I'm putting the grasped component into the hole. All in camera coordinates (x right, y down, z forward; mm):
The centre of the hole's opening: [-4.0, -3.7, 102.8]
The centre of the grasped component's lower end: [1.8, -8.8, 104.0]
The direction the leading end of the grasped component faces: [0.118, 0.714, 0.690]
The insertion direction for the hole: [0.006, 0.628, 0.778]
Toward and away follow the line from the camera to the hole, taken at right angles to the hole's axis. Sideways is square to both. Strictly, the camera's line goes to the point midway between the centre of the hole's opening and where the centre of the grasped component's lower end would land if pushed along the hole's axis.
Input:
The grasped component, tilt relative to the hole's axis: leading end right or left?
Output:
right

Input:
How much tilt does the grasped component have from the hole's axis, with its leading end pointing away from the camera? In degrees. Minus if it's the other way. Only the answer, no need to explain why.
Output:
-7

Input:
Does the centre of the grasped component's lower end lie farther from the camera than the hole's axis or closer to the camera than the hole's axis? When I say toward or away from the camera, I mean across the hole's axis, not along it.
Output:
farther

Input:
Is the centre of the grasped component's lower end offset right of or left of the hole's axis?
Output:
right
